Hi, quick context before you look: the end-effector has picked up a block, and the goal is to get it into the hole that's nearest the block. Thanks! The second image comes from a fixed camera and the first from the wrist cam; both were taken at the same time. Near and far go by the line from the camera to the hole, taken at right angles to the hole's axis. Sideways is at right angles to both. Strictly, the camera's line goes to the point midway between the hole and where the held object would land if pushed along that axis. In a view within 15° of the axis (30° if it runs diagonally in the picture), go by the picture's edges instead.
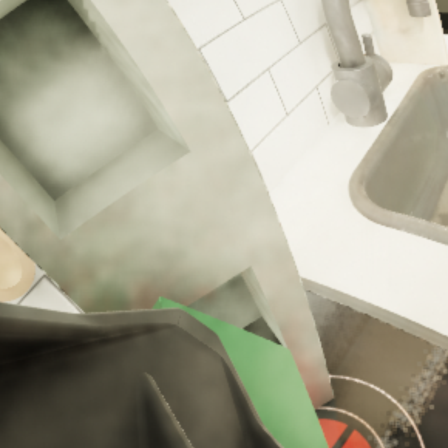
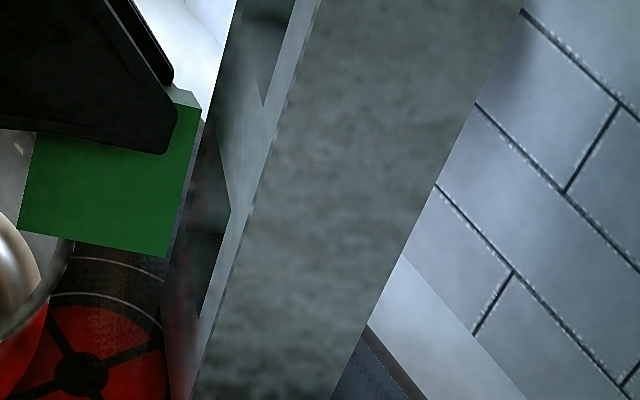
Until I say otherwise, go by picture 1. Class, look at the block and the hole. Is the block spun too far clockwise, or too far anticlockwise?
anticlockwise
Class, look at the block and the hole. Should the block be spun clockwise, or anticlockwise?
clockwise
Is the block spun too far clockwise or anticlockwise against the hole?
anticlockwise
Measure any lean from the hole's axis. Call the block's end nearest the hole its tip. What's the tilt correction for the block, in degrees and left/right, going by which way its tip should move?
9.7° left
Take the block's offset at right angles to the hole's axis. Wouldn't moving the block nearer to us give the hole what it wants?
No
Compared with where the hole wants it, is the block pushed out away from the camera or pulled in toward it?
Pulled in
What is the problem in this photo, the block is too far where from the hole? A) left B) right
A
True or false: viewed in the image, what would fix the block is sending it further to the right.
True
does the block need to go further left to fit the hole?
no
